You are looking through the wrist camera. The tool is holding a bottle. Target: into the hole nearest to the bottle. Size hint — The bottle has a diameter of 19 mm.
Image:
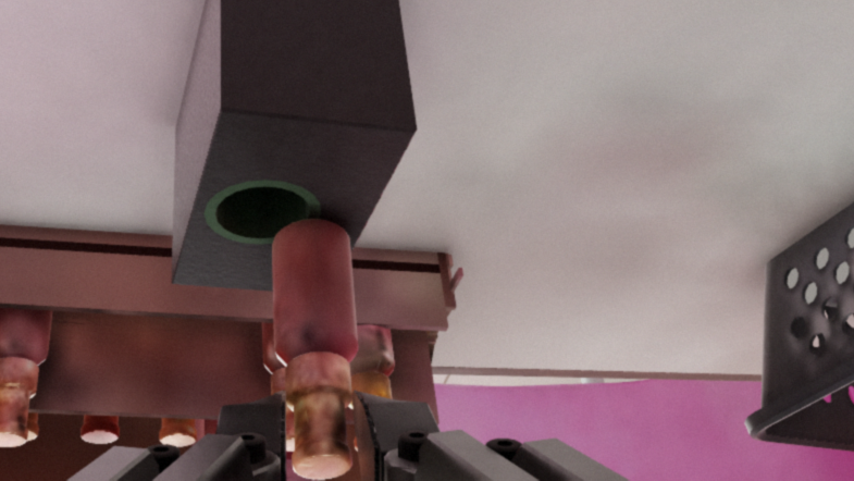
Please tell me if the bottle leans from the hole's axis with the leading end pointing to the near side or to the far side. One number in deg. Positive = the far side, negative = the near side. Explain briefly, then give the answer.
Leading end at (311, 238)
50 mm back along its center line: (321, 432)
If it were straight, that would be at (323, 437)
The difference has a component of 4.8 px to the near side
At about 1.74 px/mm, that's 4.8 / 1.74 = 2.8 mm
Its tail end leans asin(2.8 / 50) = 3° that way, so its leading end points to the far side
Answer: 3
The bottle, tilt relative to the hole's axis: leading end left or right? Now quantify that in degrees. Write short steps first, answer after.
Leading end at (311, 238)
50 mm back along its center line: (321, 432)
If it were straight, that would be at (323, 437)
The difference has a component of 1.6 px left
At about 4.69 px/mm, that's 1.6 / 4.69 = 0.3 mm
Its tail end leans asin(0.3 / 50) = 0° that way
Answer: 0°
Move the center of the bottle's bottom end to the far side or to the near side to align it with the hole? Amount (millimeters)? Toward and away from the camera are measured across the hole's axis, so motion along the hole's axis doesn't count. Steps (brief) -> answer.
Leading end at (311, 238), hole at (262, 213)
Gap along the axis ≈ 1.8 mm
Pushed straight in, it lands at (310, 232)
Its miss has a component of 20.8 px to the far side
Scale that way ≈ 2.24 px/mm
Offset = 20.8 / 2.24 = 9.3 mm
Answer: Near side, 9.3 mm
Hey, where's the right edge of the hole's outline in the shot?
(310, 211)
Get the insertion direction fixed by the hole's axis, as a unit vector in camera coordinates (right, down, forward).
[-0.05, -0.81, 0.58]
